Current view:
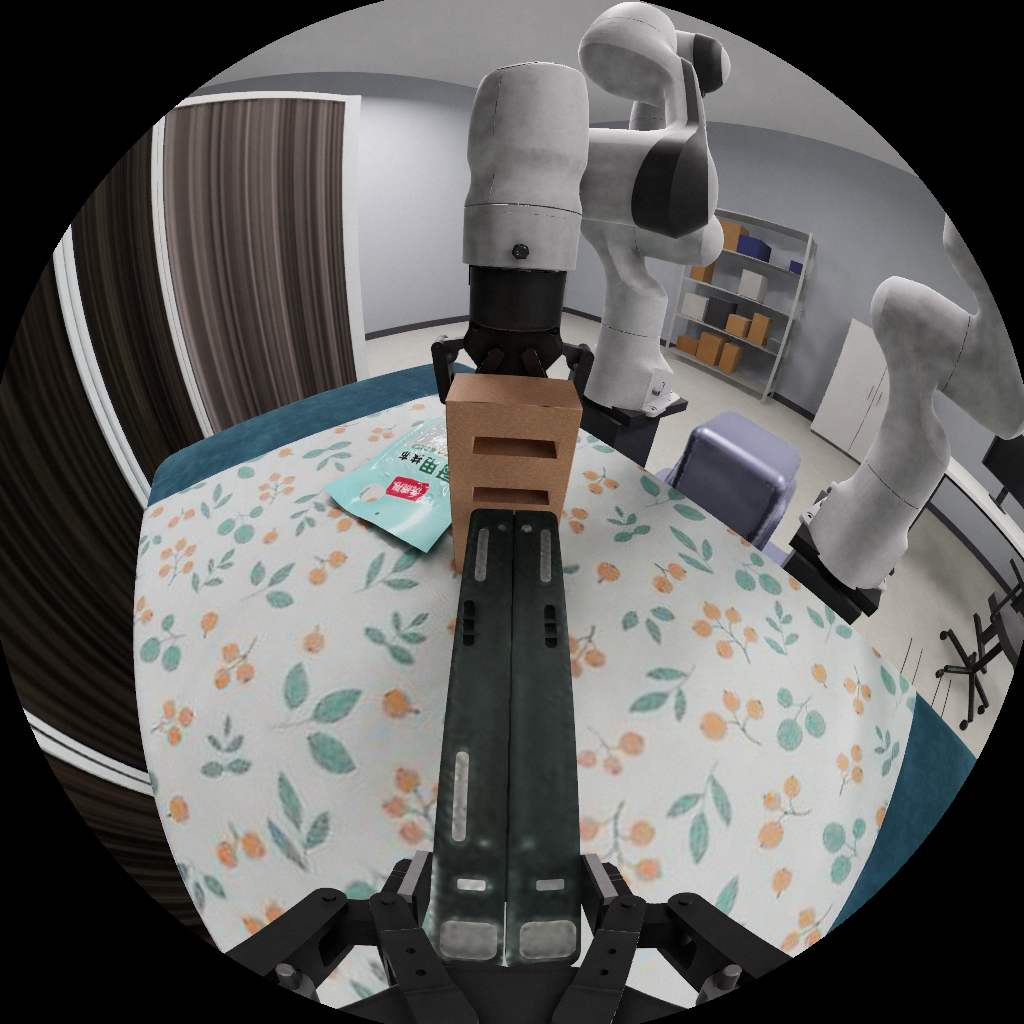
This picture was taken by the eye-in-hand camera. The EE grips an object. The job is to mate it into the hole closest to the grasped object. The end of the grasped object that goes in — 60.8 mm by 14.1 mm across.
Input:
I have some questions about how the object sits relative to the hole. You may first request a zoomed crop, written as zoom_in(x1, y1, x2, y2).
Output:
zoom_in(220, 360, 720, 860)
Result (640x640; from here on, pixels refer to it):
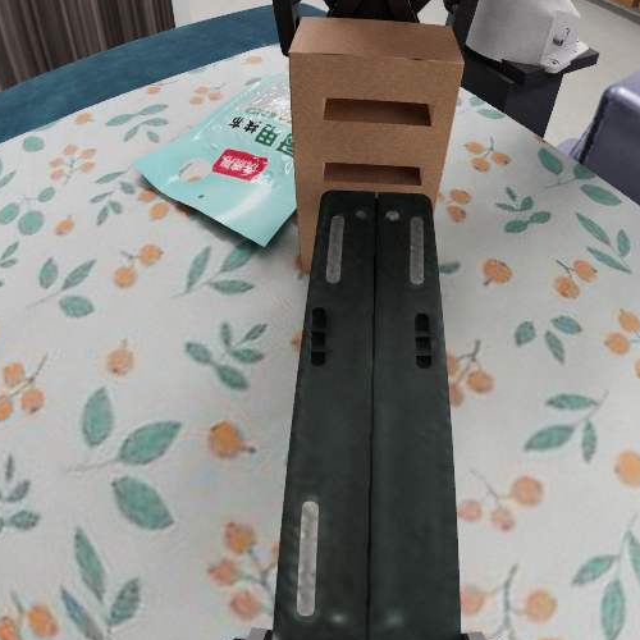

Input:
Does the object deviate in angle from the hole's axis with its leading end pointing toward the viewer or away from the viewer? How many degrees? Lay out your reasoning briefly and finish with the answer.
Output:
If it were straight, the object would be seen about 43° from end-on
It's seen about 43° from end-on
Its back end leans 43 - 43 = 0°
Answer: 0°

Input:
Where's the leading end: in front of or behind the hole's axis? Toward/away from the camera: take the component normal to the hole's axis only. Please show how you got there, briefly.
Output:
Leading end at (376, 200), hole at (372, 174)
Gap along the axis ≈ 25.7 mm
Pushed straight in, it lands at (376, 171)
Its miss has a component of 2.5 px toward the viewer
Scale that way ≈ 1.26 px/mm
Offset = 2.5 / 1.26 = 2.0 mm
Answer: In front

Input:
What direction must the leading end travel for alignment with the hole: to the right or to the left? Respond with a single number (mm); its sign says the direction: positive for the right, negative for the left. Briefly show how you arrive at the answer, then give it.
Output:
Leading end at (376, 200), hole at (372, 174)
Gap along the axis ≈ 25.7 mm
Pushed straight in, it lands at (376, 171)
Its miss has a component of 3.2 px to the right
Scale that way ≈ 1.64 px/mm
Offset = 3.2 / 1.64 = 2.0 mm
Answer: -2.0

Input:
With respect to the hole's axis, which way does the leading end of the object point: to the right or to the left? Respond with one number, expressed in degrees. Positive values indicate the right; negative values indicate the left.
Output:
0

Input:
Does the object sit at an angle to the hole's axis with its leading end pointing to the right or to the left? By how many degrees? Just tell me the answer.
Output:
0°

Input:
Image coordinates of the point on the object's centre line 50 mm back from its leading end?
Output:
(374, 269)

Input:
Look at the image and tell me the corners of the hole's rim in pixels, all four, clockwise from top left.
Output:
(322, 161), (424, 167), (421, 185), (322, 180)
